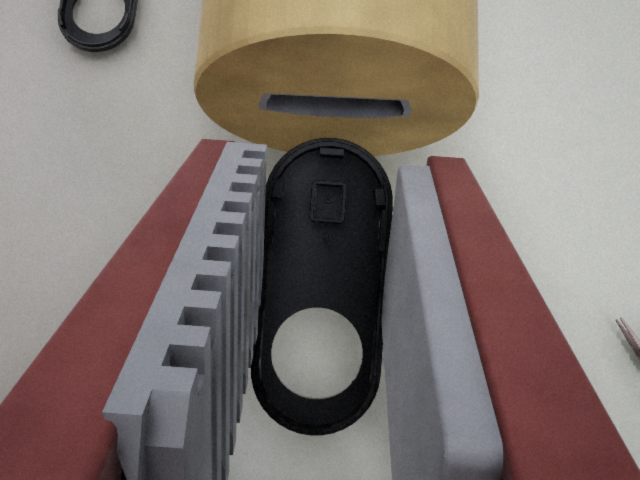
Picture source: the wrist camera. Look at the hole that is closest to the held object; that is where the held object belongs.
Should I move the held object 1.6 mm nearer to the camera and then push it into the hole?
No. That move goes the wrong way. Tilt the held object's tail end 13° nearer to the camera, pivoting on its leading end. Move the held object 1.6 mm further from the camera. Then push it straight in.

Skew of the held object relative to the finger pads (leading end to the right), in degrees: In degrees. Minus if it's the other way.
0

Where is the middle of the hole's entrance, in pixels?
(335, 107)

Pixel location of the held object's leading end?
(333, 137)

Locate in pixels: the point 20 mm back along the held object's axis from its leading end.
(319, 319)

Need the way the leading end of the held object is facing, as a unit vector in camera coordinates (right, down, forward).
[0.08, -1.00, 0.02]

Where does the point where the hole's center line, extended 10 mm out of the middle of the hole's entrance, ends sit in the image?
(331, 190)

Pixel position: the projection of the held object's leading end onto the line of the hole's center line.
(333, 143)

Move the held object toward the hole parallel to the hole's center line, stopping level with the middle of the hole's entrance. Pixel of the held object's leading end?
(334, 100)
